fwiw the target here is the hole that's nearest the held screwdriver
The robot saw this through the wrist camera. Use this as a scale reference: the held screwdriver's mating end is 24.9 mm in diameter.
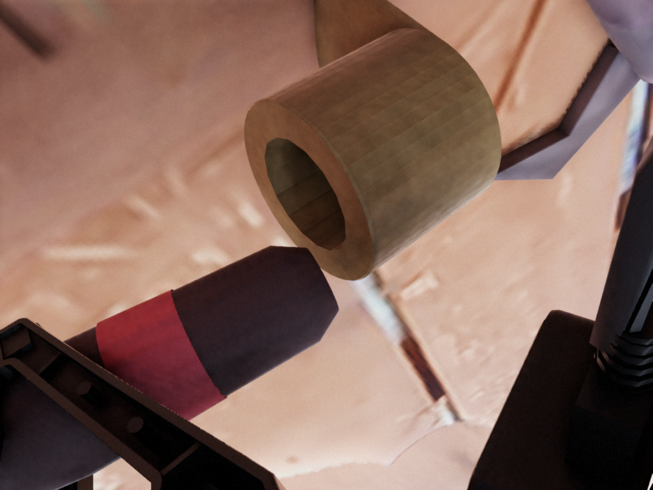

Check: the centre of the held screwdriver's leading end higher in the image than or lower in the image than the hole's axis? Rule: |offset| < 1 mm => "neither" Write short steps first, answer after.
Leading end at [322, 279], hole at [303, 195]
Gap along the axis ≈ 5.7 mm
Pushed straight in, it lands at [341, 265]
Its miss has a component of 79.3 px down in the image
Scale that way ≈ 4.47 px/mm
Offset = 79.3 / 4.47 = 17.7 mm
Answer: Lower

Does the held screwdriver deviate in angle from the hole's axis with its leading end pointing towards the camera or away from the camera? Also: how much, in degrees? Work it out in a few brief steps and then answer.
If it were straight, the held screwdriver would be seen about 69° from end-on
It's seen about 84° from end-on
Its tail end leans 84 - 69 = 15° away from the camera, so its leading end points towards the camera
Answer: Towards, 15°

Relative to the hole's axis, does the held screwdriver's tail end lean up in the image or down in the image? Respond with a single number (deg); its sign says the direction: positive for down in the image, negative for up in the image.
-6

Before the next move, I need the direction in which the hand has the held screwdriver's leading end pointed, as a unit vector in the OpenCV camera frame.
[0.88, -0.45, 0.13]

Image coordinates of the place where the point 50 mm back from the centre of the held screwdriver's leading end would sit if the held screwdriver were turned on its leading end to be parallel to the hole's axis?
[122, 418]
